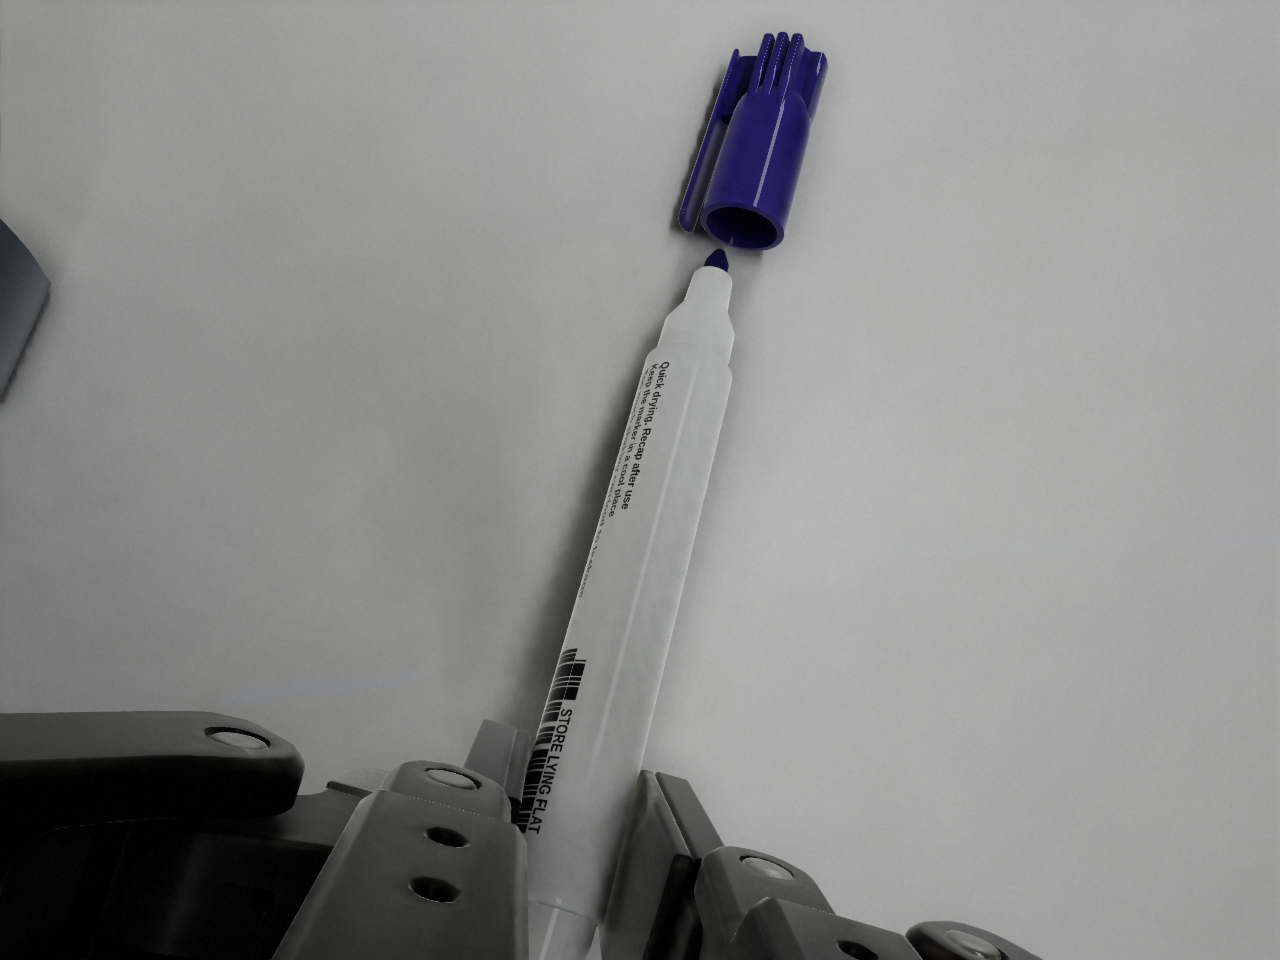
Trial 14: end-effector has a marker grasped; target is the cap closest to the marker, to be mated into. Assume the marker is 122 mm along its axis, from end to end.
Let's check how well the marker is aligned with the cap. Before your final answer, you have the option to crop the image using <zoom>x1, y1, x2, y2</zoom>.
<zoom>580, 160, 840, 420</zoom>
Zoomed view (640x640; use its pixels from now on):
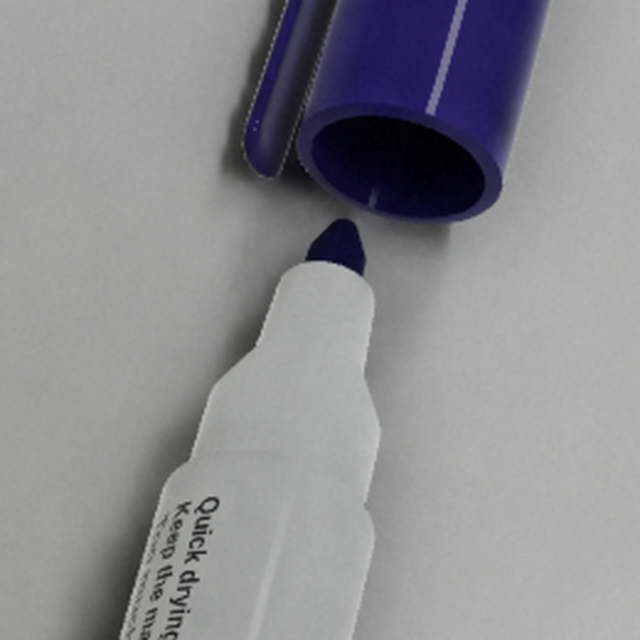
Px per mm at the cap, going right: 13.5
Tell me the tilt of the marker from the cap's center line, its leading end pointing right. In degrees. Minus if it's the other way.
-1
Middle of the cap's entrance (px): (397, 168)
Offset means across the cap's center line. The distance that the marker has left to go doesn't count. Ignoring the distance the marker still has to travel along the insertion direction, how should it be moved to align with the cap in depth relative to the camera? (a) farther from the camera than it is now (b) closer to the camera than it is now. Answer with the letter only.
b
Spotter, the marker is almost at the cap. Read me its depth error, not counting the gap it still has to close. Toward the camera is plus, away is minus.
-2.5 mm
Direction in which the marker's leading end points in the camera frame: [0.23, -0.83, 0.50]
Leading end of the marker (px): (345, 223)
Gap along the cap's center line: 4.1 mm
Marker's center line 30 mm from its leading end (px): (262, 538)
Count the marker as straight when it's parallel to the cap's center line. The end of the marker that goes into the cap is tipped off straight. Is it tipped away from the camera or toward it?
away
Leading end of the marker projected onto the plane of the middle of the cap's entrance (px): (359, 175)
